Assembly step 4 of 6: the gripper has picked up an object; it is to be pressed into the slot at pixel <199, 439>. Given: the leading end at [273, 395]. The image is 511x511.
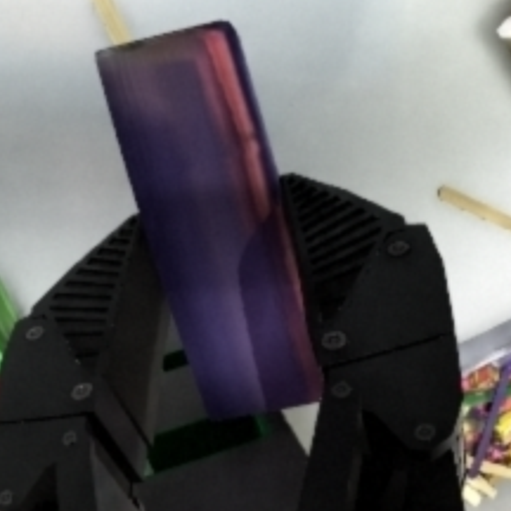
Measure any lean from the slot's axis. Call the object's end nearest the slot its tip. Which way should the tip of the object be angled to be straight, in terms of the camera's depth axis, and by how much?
Toward the camera, 5°
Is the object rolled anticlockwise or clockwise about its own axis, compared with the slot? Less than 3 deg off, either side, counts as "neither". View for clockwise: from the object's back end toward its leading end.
Clockwise
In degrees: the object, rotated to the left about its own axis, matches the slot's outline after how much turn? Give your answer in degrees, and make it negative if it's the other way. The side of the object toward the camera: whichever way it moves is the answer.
-16
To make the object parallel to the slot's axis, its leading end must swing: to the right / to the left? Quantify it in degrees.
0 deg
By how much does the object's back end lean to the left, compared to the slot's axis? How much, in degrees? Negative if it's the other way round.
0
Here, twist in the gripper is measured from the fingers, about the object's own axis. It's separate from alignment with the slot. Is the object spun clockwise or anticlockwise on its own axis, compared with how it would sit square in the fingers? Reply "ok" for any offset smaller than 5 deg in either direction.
ok
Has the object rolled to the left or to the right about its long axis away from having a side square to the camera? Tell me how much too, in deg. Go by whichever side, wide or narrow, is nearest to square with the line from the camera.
Left, 9 deg
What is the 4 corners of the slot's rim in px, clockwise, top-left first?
[138, 440], [250, 403], [266, 434], [143, 476]
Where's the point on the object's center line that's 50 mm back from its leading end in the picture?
[235, 271]
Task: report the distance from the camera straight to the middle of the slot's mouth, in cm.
20.7 cm
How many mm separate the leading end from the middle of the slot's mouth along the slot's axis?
9.4 mm
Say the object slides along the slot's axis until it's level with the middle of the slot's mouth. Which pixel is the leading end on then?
[280, 416]
